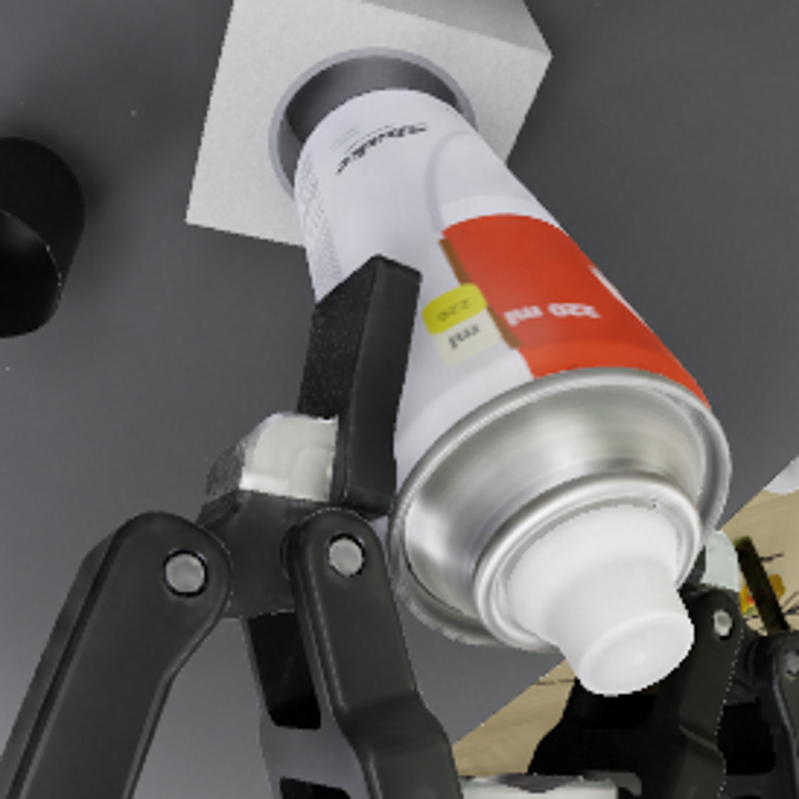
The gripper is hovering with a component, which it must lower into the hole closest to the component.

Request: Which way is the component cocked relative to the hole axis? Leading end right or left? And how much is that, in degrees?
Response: Left, 7.6 deg
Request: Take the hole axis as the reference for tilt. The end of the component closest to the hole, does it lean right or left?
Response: It leans left.
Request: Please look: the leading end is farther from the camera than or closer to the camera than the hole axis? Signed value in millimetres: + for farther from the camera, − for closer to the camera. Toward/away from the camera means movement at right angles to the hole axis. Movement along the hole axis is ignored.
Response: +7.1
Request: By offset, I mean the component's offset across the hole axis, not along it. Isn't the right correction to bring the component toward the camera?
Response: Yes
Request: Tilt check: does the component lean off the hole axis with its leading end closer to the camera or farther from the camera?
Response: Farther
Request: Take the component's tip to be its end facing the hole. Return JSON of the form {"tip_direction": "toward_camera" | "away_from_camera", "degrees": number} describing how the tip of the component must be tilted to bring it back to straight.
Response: {"tip_direction": "toward_camera", "degrees": 10.8}
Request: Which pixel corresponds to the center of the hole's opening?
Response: (373, 144)
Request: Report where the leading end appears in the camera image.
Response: (389, 177)
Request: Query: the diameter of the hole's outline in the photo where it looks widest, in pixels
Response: 191 px
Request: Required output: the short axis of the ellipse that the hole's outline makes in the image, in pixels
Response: 166 px
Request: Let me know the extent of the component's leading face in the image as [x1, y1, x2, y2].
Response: [295, 87, 478, 262]
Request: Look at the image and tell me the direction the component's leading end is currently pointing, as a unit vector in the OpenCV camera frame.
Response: [-0.31, -0.44, 0.84]
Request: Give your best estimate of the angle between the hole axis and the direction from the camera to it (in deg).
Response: 29.3 deg
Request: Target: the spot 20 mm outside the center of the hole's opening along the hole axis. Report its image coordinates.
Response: (376, 181)
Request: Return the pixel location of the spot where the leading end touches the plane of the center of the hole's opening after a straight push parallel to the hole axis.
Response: (387, 164)
